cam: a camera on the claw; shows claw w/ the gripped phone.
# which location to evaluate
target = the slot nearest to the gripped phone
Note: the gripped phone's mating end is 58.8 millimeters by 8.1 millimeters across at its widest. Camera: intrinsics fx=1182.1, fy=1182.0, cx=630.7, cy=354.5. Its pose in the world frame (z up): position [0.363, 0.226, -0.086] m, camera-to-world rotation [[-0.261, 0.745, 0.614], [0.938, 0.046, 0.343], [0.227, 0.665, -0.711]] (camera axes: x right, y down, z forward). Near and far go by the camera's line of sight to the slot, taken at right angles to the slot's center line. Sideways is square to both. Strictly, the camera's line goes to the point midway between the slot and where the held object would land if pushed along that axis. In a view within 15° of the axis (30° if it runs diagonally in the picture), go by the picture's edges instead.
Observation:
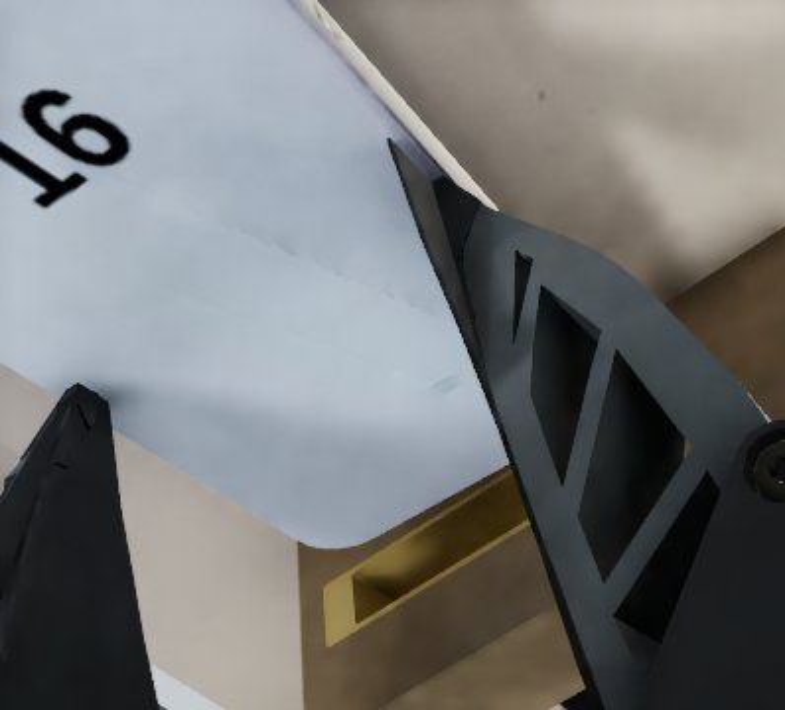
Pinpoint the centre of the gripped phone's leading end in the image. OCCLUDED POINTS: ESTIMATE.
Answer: (476, 461)

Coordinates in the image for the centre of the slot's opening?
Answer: (492, 513)

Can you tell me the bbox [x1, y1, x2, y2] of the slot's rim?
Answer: [351, 397, 649, 625]

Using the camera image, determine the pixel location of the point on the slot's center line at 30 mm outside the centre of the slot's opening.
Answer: (376, 426)

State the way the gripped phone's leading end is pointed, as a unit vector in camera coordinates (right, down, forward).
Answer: [0.44, 0.50, 0.75]

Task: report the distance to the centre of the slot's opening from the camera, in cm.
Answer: 20.6 cm

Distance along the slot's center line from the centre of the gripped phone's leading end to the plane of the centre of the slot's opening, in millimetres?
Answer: 14 mm

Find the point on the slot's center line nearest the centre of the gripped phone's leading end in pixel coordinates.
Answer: (441, 475)

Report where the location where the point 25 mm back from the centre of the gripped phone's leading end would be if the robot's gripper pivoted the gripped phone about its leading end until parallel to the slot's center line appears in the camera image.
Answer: (373, 380)

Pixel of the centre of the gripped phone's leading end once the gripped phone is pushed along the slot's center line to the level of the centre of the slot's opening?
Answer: (526, 500)

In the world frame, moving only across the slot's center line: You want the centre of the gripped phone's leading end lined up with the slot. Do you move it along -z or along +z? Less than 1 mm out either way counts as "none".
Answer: -z

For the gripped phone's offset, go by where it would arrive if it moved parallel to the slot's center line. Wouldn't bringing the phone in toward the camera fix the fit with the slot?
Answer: No

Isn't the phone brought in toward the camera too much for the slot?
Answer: Yes

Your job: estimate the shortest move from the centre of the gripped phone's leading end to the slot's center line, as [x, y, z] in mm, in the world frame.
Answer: [5.2, -4.7, -1.7]

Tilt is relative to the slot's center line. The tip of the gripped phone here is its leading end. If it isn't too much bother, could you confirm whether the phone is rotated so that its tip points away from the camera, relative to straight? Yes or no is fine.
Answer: Yes

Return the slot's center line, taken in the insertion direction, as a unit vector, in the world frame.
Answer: [0.67, 0.74, 0.00]

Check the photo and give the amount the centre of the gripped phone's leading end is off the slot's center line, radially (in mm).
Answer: 7 mm
